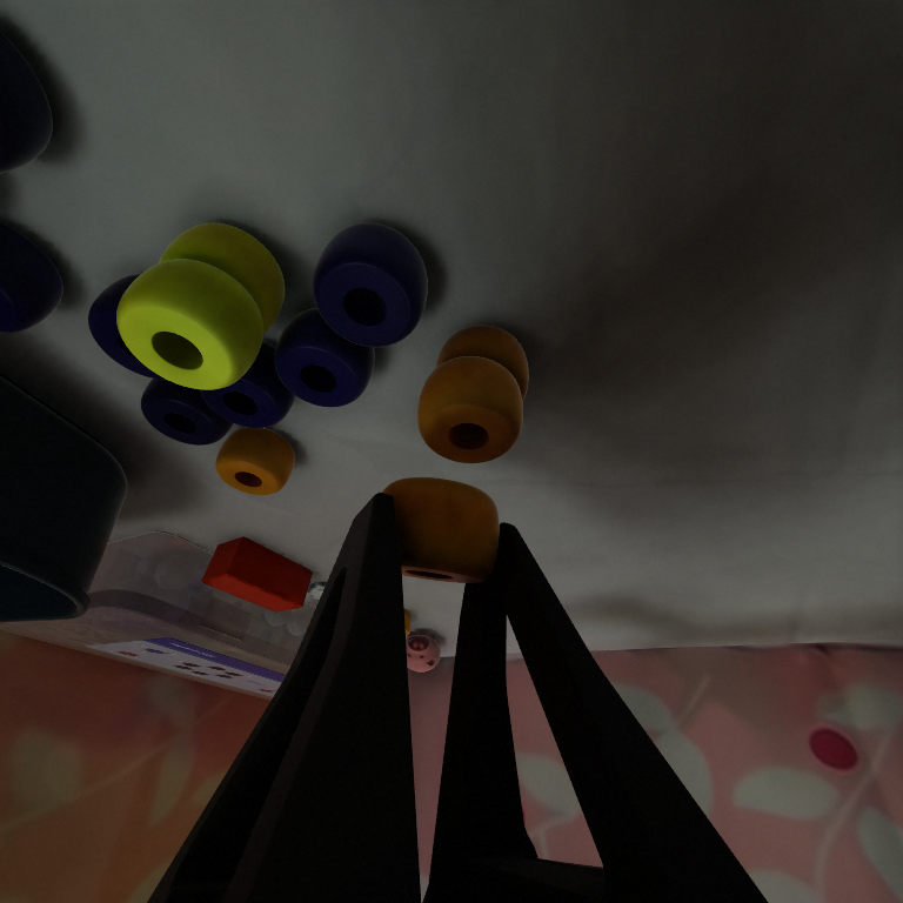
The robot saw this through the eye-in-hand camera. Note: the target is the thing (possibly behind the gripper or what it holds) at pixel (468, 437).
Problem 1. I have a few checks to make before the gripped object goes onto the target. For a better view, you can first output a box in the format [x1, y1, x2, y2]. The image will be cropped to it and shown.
[300, 360, 590, 650]
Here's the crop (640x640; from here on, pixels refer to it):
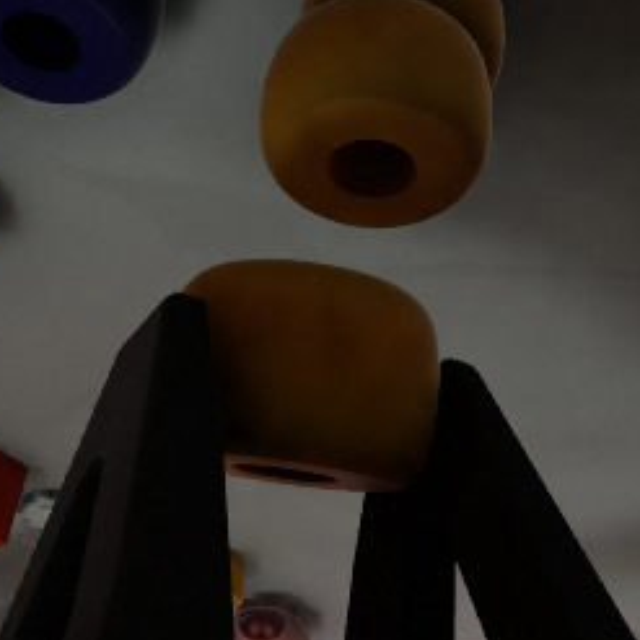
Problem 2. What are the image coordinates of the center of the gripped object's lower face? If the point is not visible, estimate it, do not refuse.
(310, 294)
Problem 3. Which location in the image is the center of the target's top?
(371, 170)
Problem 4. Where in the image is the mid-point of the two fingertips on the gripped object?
(299, 353)
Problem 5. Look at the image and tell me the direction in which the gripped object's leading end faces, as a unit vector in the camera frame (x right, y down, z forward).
[0.13, -0.92, 0.38]
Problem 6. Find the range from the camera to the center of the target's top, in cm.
11.1 cm
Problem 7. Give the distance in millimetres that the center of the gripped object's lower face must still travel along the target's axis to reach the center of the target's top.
18.6 mm
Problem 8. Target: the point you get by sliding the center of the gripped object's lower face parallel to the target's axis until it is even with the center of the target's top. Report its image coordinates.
(325, 163)
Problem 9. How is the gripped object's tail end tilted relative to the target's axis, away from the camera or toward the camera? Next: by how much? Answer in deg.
16.7° away
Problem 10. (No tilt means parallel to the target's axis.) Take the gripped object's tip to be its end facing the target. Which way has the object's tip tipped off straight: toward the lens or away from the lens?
Toward the lens, by 16.7°.
